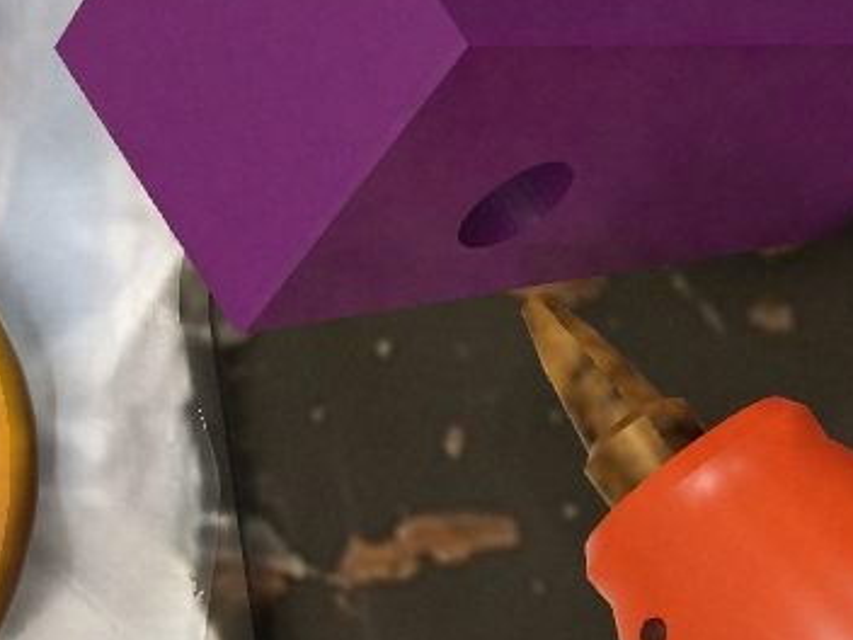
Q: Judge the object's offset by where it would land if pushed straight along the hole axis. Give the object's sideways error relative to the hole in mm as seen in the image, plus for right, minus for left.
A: -3.3 mm
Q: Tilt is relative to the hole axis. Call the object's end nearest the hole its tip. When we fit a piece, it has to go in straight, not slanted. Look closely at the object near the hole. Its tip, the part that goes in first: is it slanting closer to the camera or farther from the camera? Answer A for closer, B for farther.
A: A
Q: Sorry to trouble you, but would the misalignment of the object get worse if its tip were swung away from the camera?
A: No
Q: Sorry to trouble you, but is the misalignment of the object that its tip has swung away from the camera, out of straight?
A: No
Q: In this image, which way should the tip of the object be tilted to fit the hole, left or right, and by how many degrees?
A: Right, 2.7 degrees
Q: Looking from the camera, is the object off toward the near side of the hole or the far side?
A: Near side
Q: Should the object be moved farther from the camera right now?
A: Yes
